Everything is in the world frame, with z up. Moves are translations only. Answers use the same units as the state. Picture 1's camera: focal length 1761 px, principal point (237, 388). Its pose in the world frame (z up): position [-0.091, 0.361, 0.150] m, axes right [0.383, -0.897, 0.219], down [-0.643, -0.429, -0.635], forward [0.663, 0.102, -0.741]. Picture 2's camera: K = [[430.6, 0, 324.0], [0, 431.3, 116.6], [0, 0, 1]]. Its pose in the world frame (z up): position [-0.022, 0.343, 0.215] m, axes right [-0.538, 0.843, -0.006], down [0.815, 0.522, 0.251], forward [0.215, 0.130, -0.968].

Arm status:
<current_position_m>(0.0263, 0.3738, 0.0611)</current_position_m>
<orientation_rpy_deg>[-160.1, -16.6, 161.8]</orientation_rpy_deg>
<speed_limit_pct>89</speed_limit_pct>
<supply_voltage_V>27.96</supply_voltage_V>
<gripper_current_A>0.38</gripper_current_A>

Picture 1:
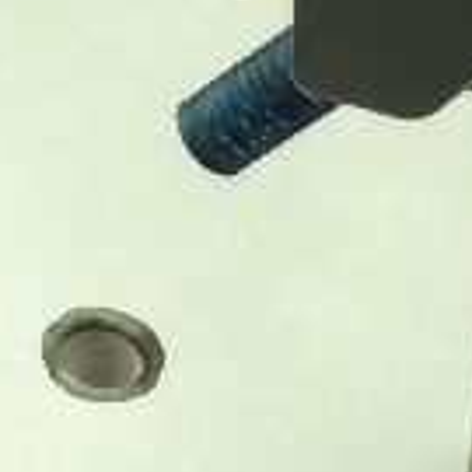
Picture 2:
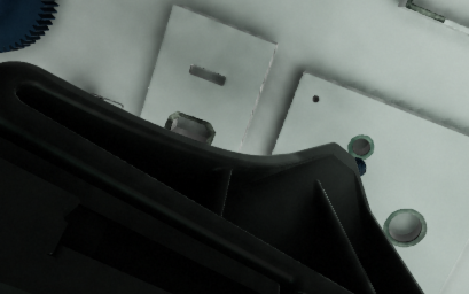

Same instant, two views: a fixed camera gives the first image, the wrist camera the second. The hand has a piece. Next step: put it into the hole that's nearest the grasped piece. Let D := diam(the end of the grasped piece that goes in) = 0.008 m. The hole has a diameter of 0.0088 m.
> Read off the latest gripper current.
0.38 A
